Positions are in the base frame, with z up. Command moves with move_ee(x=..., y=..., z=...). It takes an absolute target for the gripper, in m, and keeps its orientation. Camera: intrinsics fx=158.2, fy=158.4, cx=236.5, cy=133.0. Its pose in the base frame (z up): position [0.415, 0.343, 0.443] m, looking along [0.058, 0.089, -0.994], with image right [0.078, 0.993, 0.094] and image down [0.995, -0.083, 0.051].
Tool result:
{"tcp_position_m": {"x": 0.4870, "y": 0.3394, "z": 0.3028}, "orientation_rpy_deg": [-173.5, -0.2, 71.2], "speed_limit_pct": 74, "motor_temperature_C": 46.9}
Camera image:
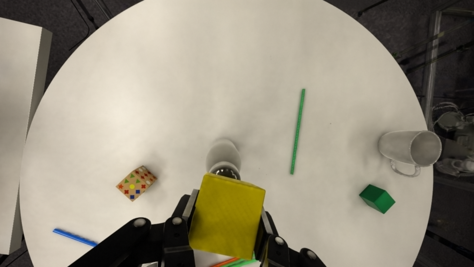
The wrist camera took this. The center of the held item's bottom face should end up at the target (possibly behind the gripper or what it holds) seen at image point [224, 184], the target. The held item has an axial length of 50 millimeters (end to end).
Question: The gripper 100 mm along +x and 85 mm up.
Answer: move_ee(x=0.5870, y=0.3394, z=0.3878)

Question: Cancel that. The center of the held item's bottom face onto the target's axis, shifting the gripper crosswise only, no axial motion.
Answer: move_ee(x=0.4803, y=0.3415, z=0.3028)
